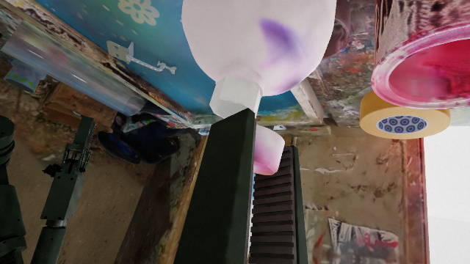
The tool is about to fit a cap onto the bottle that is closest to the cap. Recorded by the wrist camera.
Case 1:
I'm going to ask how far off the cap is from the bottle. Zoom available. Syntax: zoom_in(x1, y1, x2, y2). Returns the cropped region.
zoom_in(180, 20, 330, 170)
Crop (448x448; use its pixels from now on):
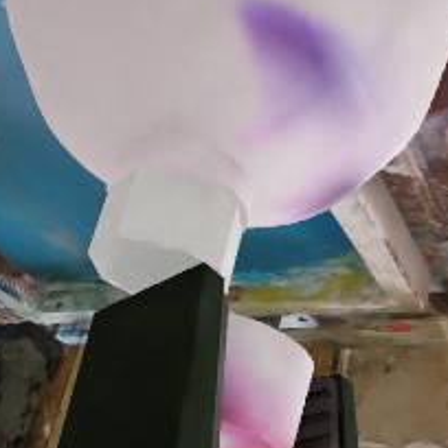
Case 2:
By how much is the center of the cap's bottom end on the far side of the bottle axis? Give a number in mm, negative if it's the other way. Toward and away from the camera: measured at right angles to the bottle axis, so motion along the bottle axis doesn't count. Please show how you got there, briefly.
Leading end at (235, 347), bottle at (157, 275)
Gap along the axis ≈ 4.2 mm
Pushed straight on, it lands at (240, 324)
Its miss has a component of 27.2 px to the far side
Scale that way ≈ 2.47 px/mm
Offset = 27.2 / 2.47 = 11.0 mm
So: 11.0
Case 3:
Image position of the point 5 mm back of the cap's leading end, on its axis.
(227, 374)
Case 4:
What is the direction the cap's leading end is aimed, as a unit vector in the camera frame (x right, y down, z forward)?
[0.32, -0.88, 0.34]
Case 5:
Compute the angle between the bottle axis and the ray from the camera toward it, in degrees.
65 deg
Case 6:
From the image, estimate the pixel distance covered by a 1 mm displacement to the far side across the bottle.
2.7
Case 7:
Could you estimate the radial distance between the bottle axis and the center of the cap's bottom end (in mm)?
18.7 mm
